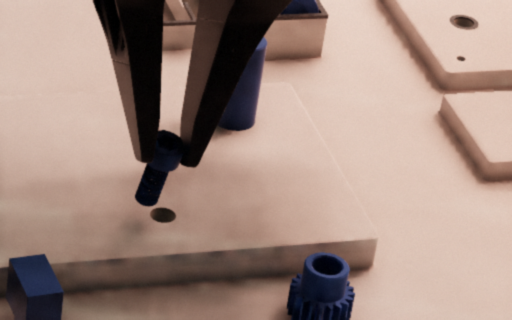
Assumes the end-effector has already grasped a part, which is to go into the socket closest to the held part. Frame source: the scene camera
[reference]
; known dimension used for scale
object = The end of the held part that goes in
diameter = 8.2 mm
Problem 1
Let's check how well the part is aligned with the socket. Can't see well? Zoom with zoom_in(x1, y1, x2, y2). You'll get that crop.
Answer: zoom_in(90, 90, 240, 240)
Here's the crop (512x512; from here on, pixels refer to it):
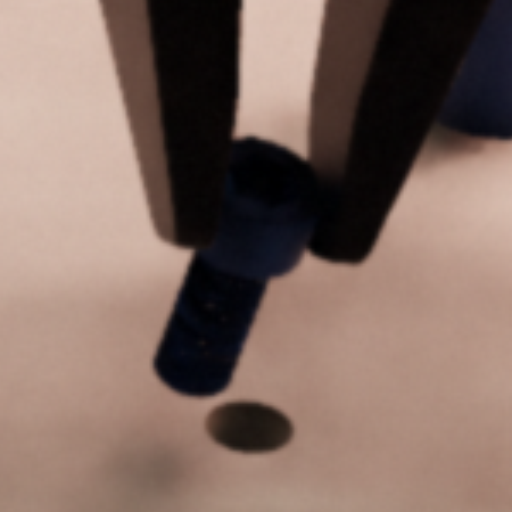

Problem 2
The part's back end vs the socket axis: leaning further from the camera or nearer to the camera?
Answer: Nearer

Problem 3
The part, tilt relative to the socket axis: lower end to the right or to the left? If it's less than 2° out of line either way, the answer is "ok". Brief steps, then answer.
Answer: Lower end at [190, 372]
20 mm back along its center line: [245, 235]
If it were straight, that would be at [211, 210]
The difference has a component of 37.1 px to the right
At about 9.92 px/mm, that's 37.1 / 9.92 = 3.7 mm
Its back end leans asin(3.7 / 20) = 11° that way, so its lower end points to the left
Final answer: Left
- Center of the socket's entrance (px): [248, 426]
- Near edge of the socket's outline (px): [245, 451]
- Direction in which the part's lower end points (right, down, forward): [-0.31, 0.70, 0.64]
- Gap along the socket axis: 6.2 mm
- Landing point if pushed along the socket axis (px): [184, 421]
